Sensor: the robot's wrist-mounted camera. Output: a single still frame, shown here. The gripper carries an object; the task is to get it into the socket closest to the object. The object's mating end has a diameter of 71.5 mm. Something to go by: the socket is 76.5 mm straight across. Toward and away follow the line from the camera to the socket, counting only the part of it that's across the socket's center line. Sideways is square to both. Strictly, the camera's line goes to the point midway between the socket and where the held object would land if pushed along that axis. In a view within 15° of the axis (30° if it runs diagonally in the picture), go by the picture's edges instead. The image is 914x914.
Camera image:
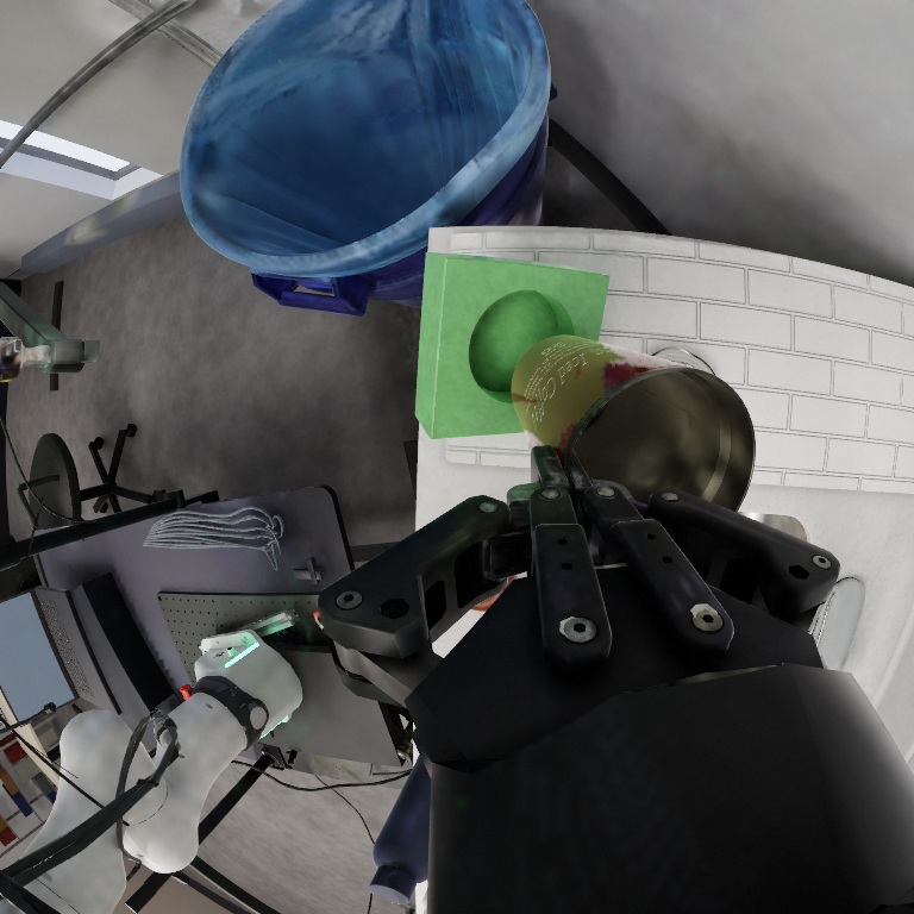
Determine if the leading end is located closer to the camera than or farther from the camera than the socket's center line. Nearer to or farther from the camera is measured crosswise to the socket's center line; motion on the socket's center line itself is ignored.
farther

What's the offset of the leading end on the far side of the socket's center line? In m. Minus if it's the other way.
0.0306

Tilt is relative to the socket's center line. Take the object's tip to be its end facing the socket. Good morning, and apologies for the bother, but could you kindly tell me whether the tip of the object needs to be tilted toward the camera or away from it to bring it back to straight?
Toward

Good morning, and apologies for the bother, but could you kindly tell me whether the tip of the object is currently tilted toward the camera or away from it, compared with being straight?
Away
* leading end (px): (562, 387)
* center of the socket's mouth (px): (524, 348)
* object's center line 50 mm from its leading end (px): (588, 409)
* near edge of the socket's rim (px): (478, 319)
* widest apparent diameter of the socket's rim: 117 px
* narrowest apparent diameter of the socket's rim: 101 px
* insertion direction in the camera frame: [-0.33, -0.48, 0.81]
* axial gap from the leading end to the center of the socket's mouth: 0.0157 m
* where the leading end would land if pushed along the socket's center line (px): (550, 378)
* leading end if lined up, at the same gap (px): (536, 355)
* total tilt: 17 degrees
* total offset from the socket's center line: 0.0316 m
